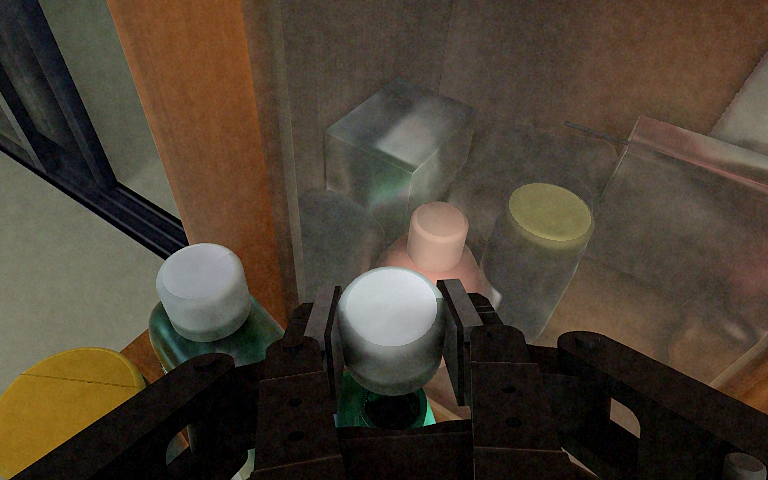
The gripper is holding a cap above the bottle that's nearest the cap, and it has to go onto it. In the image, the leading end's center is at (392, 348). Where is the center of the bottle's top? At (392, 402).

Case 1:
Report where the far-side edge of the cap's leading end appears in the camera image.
(399, 306)

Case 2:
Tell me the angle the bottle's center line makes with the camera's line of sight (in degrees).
25

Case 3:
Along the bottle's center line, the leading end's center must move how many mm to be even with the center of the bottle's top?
12.5 mm

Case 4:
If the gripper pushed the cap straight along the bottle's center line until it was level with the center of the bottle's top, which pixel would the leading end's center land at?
(389, 367)

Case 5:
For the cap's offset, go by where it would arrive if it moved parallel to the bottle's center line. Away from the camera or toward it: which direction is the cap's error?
Away from the camera.

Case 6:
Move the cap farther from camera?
No

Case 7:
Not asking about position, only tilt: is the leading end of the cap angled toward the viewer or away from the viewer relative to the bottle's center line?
Away

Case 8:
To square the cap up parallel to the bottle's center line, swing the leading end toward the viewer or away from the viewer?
Toward

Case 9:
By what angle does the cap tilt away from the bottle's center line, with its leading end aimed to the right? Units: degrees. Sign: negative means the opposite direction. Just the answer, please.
5

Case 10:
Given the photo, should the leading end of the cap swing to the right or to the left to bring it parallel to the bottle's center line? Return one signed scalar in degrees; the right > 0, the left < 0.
-5
